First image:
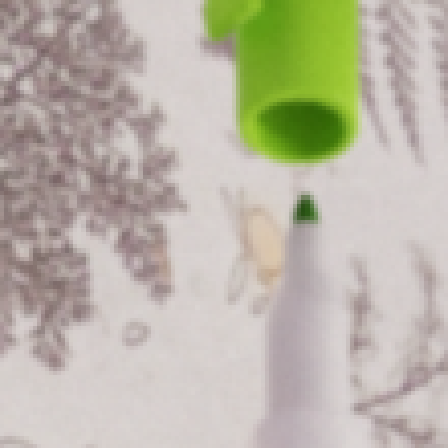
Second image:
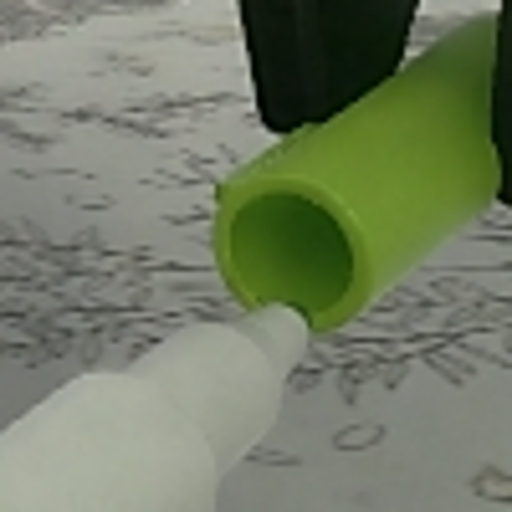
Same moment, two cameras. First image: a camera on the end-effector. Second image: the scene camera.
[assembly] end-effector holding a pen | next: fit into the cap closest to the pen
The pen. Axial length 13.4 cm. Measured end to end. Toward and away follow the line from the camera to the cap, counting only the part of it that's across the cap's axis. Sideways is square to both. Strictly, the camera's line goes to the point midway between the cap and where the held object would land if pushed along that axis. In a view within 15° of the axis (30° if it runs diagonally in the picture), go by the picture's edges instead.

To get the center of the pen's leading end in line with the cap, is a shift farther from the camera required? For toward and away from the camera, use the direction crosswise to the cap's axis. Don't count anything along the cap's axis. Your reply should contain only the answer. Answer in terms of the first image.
no
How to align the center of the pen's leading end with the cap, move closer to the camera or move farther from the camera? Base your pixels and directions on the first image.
closer
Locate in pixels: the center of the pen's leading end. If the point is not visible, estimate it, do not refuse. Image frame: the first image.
(305, 196)
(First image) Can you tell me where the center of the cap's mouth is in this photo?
(298, 128)
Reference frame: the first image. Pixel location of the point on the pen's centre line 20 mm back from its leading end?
(308, 396)
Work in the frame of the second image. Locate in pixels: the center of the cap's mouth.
(289, 254)
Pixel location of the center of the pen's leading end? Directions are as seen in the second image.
(304, 310)
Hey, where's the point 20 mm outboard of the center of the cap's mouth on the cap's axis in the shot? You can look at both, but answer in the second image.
(146, 363)
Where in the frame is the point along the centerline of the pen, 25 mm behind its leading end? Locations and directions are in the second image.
(116, 469)
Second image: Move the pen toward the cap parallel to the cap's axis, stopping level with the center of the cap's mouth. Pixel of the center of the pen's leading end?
(335, 285)
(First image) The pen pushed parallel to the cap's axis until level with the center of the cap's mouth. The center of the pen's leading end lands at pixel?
(305, 150)
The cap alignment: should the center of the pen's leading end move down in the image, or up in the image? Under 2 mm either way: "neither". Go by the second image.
up
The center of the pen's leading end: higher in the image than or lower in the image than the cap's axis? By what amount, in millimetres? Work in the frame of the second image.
lower, 3.3 mm
